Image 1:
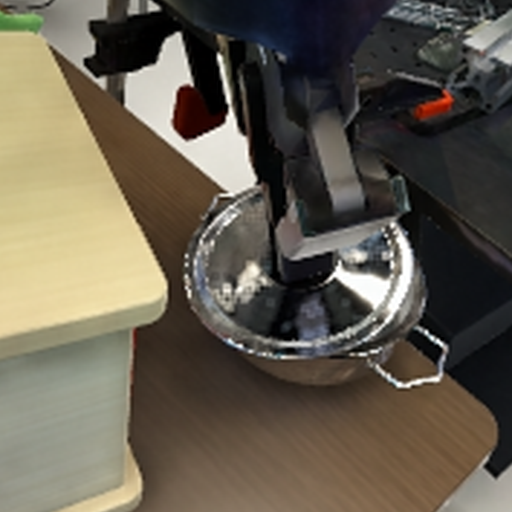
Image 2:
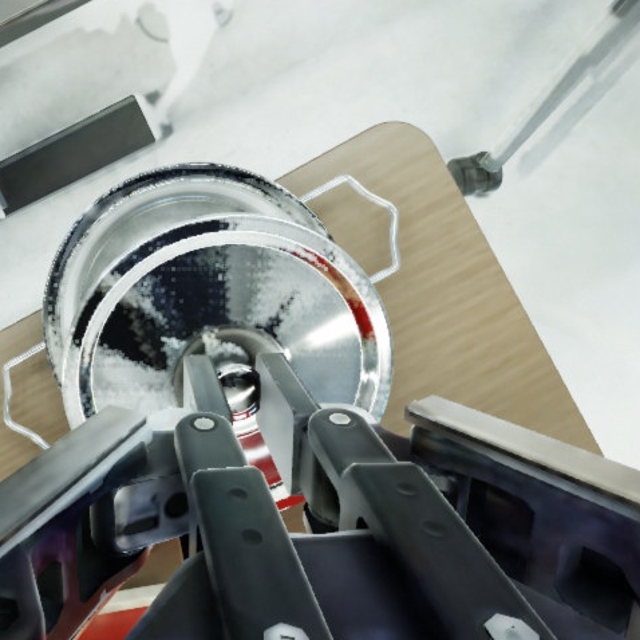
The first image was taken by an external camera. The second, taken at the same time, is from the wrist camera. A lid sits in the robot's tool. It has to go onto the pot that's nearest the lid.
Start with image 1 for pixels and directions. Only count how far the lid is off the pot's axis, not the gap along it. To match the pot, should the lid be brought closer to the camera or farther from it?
Farther

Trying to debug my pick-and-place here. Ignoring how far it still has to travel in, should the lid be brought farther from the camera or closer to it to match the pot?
Farther

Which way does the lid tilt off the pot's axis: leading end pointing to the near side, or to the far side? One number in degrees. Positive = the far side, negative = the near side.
11

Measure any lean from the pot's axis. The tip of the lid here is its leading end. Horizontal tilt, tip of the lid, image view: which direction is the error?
Right

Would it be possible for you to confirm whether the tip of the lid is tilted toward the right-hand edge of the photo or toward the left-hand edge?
It is tilted toward the right-hand edge.
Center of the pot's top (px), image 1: x=322, y=270
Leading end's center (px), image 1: x=300, y=262
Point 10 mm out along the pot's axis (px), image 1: x=326, y=254
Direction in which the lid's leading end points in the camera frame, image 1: [-0.08, 0.66, 0.75]
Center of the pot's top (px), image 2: x=196, y=319
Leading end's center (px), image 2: x=227, y=376
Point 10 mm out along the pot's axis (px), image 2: x=197, y=322
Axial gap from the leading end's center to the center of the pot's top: 14.8 mm
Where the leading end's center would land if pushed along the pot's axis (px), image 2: x=222, y=367
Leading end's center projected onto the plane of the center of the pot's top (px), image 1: x=295, y=286

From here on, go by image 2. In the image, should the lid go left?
Yes

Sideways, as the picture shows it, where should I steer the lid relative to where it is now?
Further left
